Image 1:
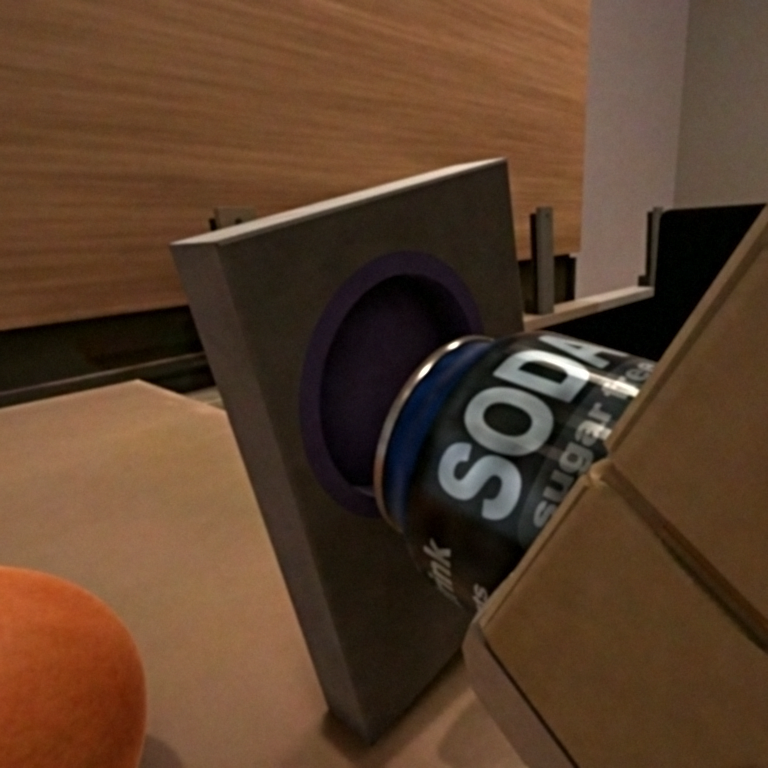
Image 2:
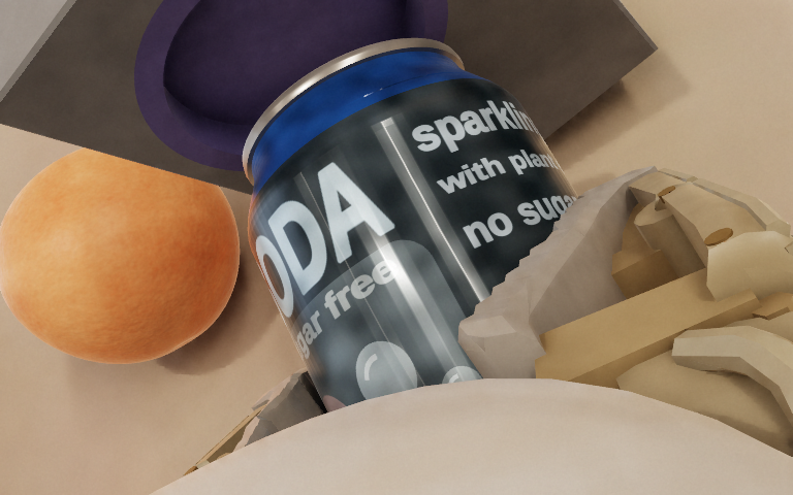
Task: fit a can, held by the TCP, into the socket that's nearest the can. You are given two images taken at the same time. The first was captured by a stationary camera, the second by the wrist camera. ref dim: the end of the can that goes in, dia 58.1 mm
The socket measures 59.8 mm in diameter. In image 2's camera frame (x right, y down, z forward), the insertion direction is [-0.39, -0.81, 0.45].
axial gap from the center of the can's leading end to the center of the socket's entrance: 12 mm
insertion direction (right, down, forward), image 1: [-0.70, -0.15, 0.70]
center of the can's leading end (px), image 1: [449, 436]
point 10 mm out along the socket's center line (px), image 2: [316, 97]
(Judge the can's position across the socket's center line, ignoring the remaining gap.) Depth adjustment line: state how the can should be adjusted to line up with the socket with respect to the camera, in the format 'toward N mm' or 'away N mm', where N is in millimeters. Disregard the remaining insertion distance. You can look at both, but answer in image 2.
toward 11 mm
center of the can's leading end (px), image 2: [354, 120]
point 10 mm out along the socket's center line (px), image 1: [437, 393]
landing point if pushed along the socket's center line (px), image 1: [415, 427]
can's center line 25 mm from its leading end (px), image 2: [403, 212]
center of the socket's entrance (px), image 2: [301, 65]
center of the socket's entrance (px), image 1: [408, 387]
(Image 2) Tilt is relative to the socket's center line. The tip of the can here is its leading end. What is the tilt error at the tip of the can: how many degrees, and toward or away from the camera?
9° toward the camera
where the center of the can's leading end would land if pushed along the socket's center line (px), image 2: [336, 84]
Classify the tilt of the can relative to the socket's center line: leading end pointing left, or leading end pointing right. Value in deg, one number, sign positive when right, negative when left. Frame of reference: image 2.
-2
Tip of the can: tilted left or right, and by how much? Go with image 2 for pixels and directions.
Left by 2°
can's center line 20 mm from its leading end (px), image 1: [513, 467]
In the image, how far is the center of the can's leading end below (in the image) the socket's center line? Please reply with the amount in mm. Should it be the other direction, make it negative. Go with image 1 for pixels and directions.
+10
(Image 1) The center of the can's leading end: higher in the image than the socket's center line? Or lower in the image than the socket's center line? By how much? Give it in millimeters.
10 mm lower
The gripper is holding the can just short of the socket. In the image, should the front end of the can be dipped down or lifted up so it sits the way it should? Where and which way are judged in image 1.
down
